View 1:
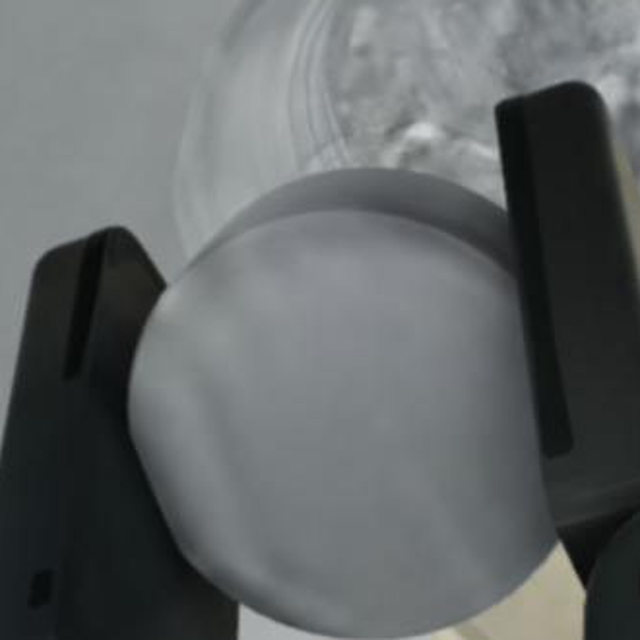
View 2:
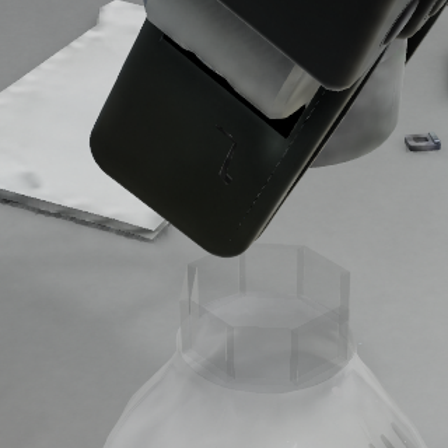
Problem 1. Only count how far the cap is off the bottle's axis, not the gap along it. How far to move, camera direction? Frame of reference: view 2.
1.1 mm toward the camera.
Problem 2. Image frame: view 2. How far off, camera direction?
1.1 mm too far from the camera.
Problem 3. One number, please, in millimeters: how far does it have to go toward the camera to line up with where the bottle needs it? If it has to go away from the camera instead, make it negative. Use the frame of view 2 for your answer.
+1.1 mm
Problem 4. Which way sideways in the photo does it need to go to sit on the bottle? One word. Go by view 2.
left
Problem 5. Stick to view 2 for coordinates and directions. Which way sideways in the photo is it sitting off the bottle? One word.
right
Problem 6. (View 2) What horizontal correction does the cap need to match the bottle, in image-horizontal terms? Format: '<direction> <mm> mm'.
left 1.5 mm
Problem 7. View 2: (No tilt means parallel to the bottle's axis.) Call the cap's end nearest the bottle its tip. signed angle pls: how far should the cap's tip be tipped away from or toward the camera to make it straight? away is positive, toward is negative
-3°
